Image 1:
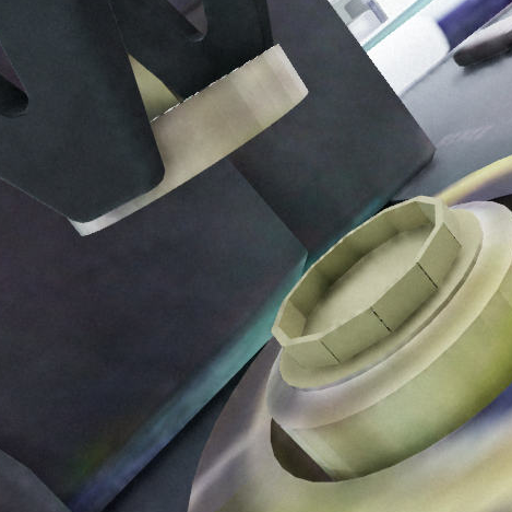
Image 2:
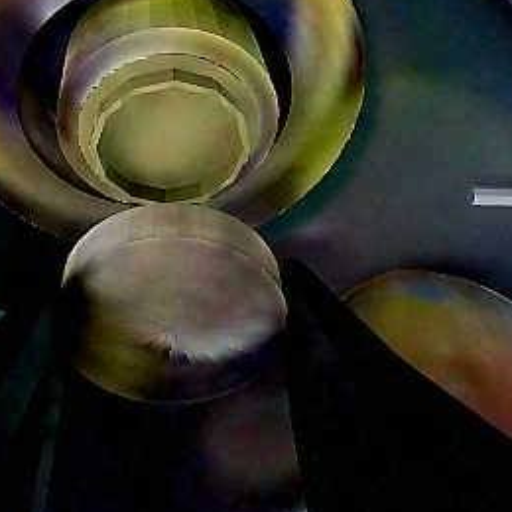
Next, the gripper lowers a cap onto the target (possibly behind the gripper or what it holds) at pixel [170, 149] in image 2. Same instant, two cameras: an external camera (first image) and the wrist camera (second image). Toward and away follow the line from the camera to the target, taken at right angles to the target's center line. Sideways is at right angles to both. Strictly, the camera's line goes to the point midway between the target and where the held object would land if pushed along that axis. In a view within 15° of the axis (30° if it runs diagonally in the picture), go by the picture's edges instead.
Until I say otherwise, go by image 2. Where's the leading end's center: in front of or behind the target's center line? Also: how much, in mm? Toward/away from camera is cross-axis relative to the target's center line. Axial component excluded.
Behind, 10.7 mm
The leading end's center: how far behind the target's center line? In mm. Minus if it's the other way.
10.7
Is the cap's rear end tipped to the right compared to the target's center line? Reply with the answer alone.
No
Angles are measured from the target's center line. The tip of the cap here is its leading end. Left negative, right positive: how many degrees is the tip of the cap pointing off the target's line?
3°
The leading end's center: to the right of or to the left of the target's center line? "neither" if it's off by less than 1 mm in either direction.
Left
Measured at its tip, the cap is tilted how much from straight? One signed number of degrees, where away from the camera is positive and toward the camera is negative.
+5°
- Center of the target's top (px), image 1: (356, 265)
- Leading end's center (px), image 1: (198, 158)
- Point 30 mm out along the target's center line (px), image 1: (230, 115)
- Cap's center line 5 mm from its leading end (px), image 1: (178, 131)
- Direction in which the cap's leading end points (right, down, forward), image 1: [0.49, 0.81, 0.30]
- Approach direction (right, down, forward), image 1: [0.58, 0.75, 0.32]
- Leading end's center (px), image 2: (171, 290)
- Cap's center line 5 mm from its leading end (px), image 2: (171, 311)
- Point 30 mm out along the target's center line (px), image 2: (181, 259)
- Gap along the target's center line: 27.6 mm
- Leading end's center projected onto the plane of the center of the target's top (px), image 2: (163, 187)
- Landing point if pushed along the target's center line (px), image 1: (310, 285)
